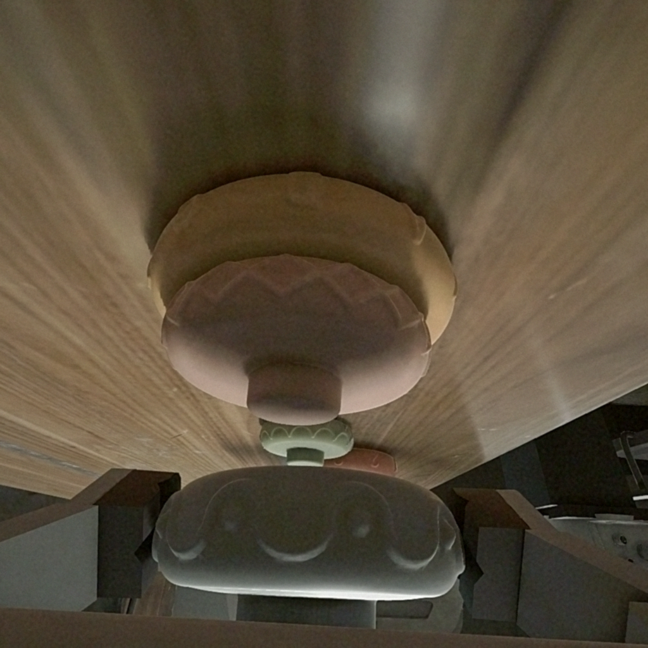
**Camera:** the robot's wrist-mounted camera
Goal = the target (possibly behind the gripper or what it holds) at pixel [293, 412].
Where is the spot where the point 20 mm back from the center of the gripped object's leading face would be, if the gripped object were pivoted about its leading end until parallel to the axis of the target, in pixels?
(306, 608)
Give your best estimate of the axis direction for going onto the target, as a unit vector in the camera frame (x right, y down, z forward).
[0.04, -0.85, 0.53]
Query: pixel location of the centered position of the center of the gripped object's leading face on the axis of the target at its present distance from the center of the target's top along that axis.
(285, 498)
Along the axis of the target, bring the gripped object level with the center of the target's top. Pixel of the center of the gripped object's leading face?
(317, 405)
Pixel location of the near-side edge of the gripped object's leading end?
(319, 461)
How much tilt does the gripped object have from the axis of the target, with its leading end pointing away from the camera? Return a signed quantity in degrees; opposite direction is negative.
5
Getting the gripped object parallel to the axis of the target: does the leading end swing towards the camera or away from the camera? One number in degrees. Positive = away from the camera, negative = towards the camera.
-5
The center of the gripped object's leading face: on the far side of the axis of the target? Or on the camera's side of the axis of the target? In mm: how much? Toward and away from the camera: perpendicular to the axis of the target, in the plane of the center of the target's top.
camera's side, 7.3 mm
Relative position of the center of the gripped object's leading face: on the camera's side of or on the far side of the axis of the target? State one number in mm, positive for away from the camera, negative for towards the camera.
-7.3
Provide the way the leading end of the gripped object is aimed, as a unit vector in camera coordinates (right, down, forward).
[0.04, -0.80, 0.60]
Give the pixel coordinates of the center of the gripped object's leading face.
(312, 496)
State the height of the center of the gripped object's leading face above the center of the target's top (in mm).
21.2 mm
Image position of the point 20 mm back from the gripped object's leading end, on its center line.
(306, 609)
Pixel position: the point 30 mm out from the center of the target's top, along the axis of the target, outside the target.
(281, 540)
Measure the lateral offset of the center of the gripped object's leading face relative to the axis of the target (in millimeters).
9.6 mm
